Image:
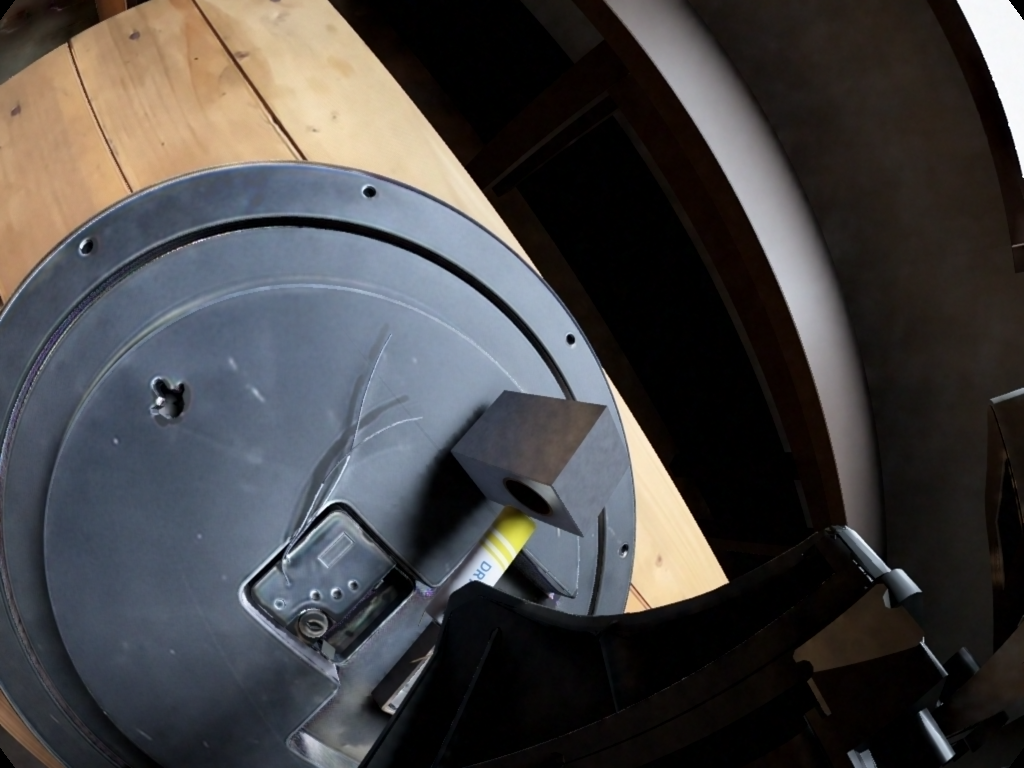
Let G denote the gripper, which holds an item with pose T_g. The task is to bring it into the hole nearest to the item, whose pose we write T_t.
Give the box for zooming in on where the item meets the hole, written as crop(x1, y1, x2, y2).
crop(440, 460, 580, 600)
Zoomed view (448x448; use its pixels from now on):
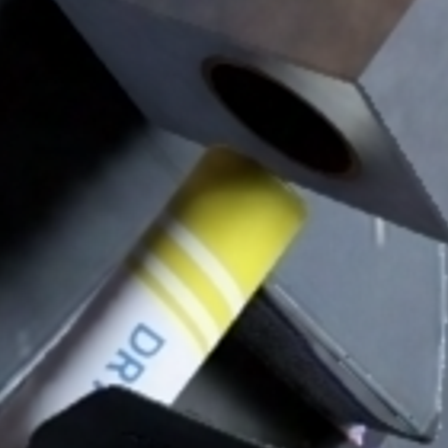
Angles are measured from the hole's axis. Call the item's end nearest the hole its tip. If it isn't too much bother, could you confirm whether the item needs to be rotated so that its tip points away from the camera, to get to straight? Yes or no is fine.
Yes
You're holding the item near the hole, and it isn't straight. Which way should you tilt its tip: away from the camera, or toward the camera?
away
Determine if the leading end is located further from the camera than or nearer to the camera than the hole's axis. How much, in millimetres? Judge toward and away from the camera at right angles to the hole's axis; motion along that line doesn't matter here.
Further, 3 mm
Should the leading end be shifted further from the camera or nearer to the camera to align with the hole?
Nearer
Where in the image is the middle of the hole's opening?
(279, 120)
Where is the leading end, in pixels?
(261, 176)
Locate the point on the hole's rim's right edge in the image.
(349, 170)
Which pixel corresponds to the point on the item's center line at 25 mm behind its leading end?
(131, 349)
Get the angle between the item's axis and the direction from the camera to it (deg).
77°
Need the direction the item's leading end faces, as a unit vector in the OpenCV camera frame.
[0.58, -0.69, 0.43]
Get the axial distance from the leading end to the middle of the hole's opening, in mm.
6 mm
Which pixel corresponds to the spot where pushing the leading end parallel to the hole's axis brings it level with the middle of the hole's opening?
(290, 137)
